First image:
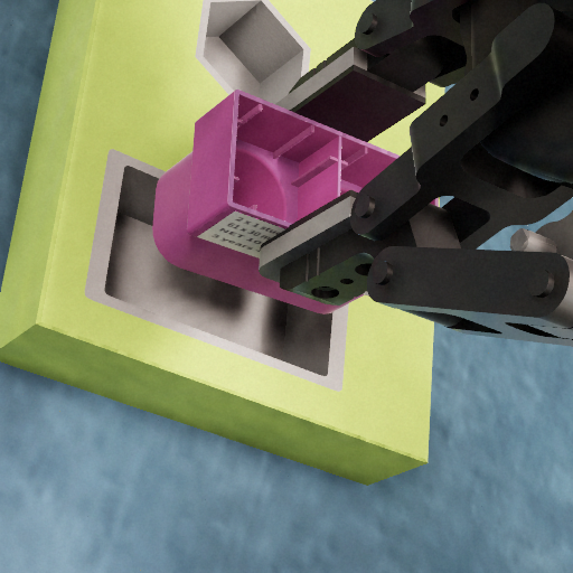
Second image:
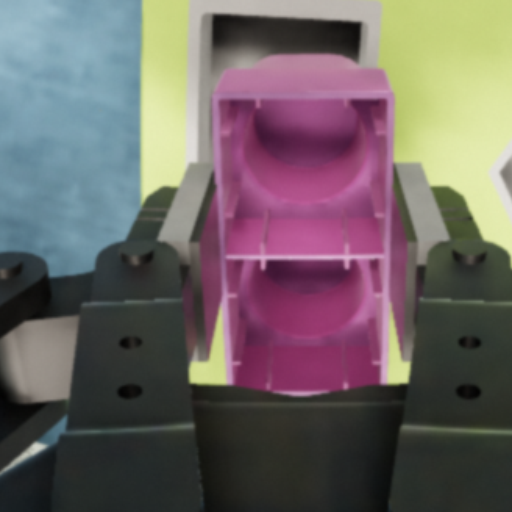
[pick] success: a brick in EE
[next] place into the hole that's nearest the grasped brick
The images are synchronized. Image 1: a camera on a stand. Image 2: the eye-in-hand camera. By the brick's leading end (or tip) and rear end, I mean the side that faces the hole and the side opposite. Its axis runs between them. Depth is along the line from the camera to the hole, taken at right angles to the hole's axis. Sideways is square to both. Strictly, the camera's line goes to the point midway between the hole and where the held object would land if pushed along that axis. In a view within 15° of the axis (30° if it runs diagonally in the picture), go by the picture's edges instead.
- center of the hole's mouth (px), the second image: (277, 162)
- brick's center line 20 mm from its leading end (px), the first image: (296, 214)
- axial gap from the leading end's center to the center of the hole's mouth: 7.0 mm
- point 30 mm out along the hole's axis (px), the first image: (295, 231)
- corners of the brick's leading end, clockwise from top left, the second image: (241, 53), (370, 53), (367, 298), (249, 299)
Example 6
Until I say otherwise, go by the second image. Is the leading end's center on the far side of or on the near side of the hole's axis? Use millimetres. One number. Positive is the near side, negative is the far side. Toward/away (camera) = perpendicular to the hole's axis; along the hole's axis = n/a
-1.8
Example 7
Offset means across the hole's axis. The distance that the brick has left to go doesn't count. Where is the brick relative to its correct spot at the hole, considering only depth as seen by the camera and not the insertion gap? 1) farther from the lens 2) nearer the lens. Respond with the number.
1
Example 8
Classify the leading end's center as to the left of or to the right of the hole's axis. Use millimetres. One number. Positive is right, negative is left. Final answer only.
7.0
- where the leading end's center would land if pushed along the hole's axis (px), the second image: (307, 172)
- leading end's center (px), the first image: (252, 243)
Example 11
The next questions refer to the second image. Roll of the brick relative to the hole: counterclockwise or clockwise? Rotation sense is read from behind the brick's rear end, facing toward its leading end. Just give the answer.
counterclockwise
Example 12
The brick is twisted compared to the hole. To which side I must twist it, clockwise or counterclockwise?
Clockwise
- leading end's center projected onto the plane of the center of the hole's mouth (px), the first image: (237, 252)
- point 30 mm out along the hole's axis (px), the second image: (271, 214)
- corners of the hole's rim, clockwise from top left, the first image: (124, 163), (337, 255), (327, 377), (103, 293)
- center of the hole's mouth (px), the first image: (228, 273)
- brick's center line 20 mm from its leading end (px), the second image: (305, 218)
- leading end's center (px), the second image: (306, 183)
